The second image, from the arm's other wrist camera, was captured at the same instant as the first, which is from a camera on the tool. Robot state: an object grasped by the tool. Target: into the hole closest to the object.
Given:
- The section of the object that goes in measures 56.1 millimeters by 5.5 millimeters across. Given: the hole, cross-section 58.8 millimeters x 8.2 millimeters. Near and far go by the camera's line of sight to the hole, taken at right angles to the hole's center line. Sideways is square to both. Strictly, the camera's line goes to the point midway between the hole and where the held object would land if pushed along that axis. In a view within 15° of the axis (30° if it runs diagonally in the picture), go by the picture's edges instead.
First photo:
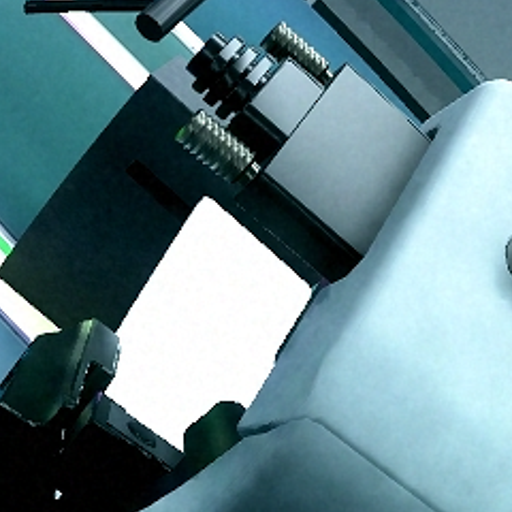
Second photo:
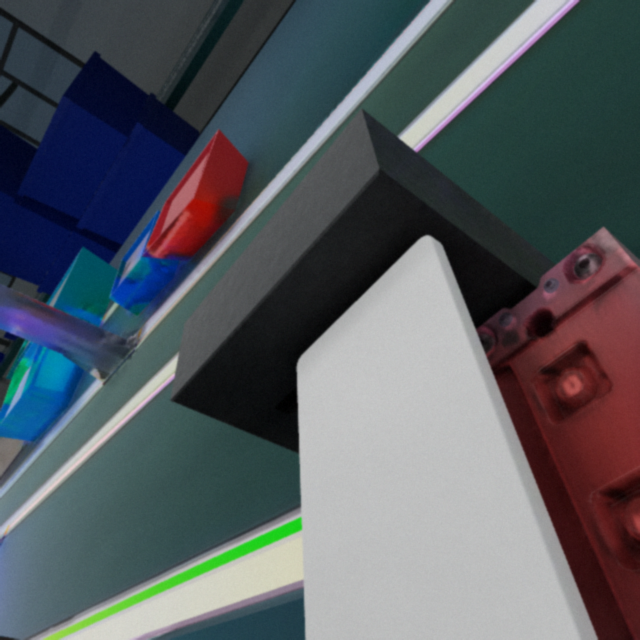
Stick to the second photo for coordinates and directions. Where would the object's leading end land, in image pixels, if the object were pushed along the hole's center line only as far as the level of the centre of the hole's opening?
[359, 286]
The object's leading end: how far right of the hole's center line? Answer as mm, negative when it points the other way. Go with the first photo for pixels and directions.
31.4
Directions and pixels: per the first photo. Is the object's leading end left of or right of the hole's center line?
Right
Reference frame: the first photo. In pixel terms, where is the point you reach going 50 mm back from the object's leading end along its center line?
[229, 311]
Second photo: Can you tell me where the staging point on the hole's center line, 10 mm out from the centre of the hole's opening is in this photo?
[338, 387]
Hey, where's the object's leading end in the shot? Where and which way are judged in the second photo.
[362, 304]
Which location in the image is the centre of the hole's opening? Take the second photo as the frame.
[336, 364]
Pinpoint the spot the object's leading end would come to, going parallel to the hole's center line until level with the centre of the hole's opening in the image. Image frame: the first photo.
[259, 237]
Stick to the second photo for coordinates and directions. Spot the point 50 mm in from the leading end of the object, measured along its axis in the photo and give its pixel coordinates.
[389, 456]
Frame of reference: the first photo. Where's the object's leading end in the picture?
[256, 245]
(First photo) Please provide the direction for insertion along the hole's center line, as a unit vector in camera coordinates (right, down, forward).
[0.13, -0.55, 0.83]
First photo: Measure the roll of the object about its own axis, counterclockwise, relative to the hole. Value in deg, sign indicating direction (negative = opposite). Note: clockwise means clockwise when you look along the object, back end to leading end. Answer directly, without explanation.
1
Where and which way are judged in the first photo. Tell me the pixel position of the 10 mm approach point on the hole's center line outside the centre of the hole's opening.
[176, 223]
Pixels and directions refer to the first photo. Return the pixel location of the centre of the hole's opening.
[183, 213]
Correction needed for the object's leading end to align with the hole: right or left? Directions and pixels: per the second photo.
Left
